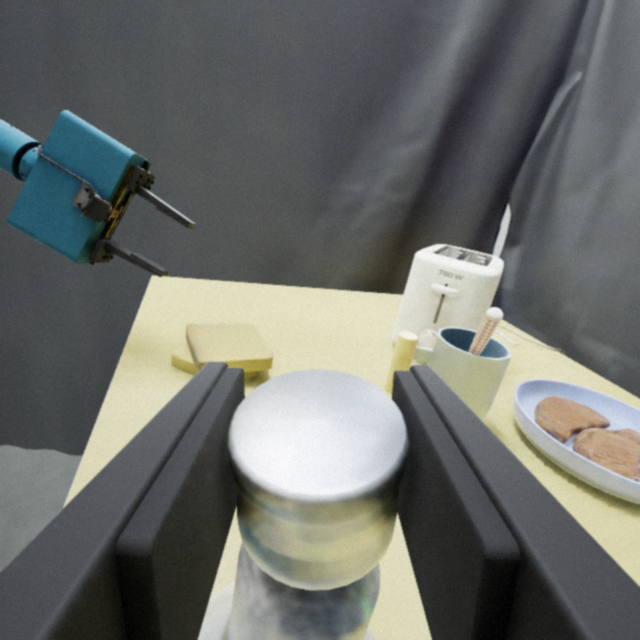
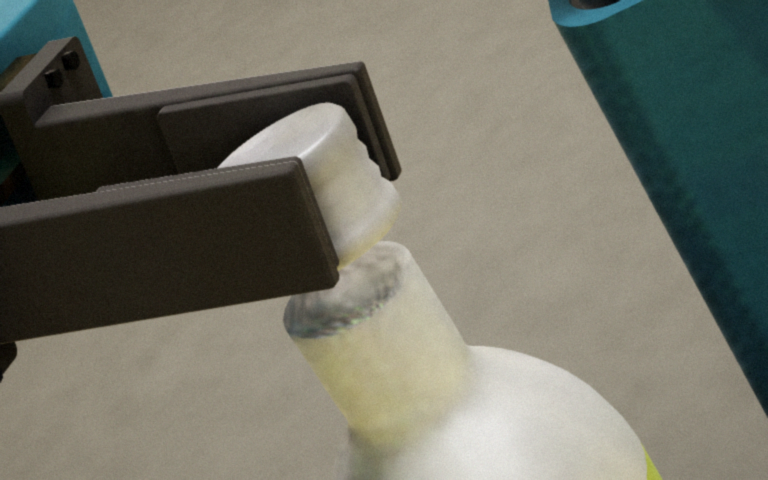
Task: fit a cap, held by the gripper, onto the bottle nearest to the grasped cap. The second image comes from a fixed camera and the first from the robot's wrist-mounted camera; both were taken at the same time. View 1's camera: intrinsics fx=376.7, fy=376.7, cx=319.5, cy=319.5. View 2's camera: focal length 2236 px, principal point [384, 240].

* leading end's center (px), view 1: [316, 508]
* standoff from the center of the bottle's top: 10 mm
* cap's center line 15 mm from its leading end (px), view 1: [318, 451]
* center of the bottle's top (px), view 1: [310, 560]
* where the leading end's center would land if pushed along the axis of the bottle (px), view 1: [308, 544]
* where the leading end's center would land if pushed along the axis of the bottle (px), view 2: [362, 284]
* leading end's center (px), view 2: [337, 245]
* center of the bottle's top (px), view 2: [347, 290]
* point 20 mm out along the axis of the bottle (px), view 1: [328, 480]

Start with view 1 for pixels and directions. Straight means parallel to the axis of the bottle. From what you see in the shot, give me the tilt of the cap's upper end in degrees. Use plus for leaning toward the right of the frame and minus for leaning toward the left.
-7.4°

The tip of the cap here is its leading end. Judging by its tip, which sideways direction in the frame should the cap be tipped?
Left

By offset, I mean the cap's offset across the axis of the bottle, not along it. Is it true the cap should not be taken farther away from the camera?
Yes

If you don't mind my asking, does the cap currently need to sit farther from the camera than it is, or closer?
closer
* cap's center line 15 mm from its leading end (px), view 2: [293, 179]

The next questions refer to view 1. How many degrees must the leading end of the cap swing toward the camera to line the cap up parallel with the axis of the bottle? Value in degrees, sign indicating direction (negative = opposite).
7.7

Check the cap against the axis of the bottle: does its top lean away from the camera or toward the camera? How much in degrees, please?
7.7° toward

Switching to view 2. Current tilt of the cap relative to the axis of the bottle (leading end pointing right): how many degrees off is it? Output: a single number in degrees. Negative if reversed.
0.5

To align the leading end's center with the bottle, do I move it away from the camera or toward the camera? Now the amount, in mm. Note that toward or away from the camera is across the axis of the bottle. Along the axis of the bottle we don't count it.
1 mm away

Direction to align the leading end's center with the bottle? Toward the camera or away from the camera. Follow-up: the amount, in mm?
1 mm away
